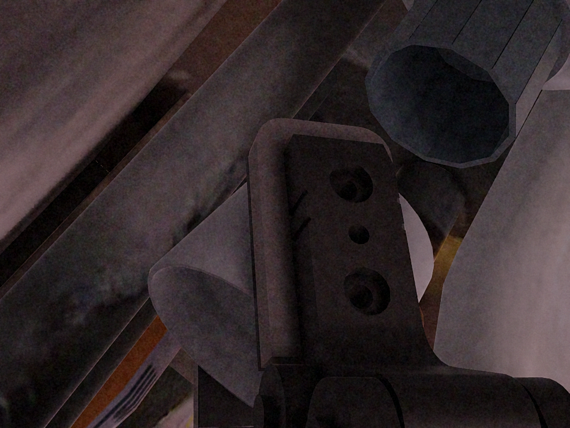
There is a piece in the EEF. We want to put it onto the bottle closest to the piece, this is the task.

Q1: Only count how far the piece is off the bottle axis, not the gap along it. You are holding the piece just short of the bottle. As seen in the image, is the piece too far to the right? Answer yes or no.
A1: No
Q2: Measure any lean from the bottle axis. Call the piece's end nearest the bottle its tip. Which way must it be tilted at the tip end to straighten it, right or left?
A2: left
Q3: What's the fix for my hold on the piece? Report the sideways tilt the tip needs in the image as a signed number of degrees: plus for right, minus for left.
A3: -4°
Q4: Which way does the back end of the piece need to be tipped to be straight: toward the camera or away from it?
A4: The back end needs to be tipped away from the camera.
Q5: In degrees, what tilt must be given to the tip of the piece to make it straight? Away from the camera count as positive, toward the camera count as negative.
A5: -2°
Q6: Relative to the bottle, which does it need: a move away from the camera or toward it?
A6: toward
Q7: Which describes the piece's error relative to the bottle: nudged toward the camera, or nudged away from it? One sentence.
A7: It's nudged away from the camera.
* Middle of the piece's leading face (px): (344, 226)
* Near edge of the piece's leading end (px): (378, 172)
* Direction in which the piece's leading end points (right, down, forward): [0.56, -0.65, 0.52]
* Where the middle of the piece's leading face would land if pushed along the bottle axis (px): (418, 113)
